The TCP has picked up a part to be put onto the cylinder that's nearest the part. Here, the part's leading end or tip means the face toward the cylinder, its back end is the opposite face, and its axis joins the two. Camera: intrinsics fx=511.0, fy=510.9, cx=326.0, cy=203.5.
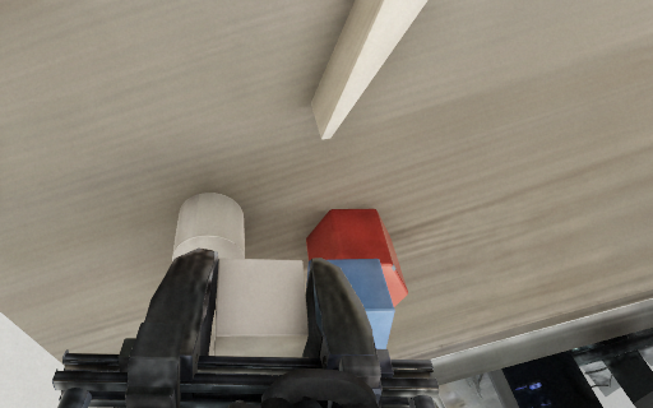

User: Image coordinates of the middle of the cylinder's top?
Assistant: [209, 261]
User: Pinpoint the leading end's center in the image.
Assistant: [254, 306]
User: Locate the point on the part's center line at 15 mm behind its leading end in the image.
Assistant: [254, 342]
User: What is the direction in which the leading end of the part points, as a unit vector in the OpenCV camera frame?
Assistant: [-0.10, -0.74, 0.67]
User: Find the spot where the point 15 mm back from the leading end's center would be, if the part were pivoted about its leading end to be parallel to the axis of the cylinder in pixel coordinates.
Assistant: [255, 338]
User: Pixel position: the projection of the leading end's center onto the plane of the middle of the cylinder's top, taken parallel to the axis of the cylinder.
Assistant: [252, 256]
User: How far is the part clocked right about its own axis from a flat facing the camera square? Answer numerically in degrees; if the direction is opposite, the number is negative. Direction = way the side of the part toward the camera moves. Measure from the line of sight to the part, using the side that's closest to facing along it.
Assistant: 5
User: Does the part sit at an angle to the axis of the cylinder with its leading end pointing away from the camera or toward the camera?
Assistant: toward
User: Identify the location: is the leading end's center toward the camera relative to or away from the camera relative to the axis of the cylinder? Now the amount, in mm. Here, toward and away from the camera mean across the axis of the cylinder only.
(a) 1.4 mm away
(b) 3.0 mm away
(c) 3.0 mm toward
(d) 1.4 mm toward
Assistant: c
